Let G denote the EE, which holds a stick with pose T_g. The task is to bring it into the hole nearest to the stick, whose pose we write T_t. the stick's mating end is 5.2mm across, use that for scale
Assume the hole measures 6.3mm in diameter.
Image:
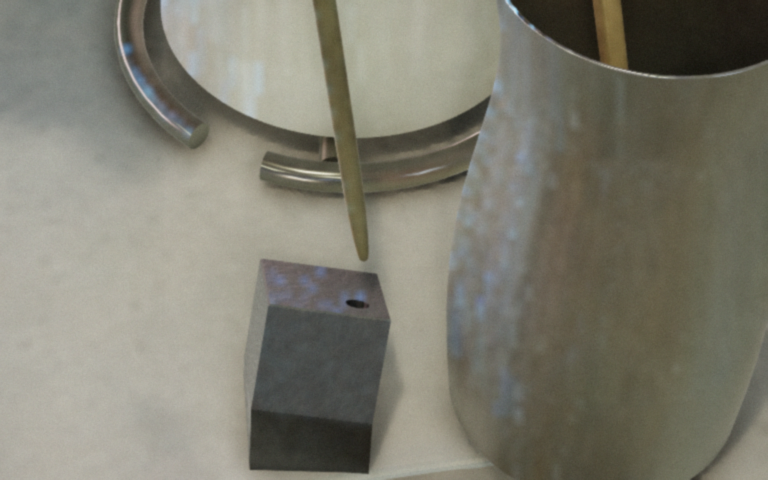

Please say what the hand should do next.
Swing the stick's tail end 15 degrees right and 19 degrees to the far side, pivoting on its leading end. Then slide it straight in.
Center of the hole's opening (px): (357, 304)
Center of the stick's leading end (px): (364, 260)
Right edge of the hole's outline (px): (369, 306)
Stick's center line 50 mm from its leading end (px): (339, 97)
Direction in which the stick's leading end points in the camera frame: [0.12, 0.82, 0.56]
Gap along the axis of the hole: 12.4 mm
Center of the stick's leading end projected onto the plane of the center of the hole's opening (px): (356, 304)
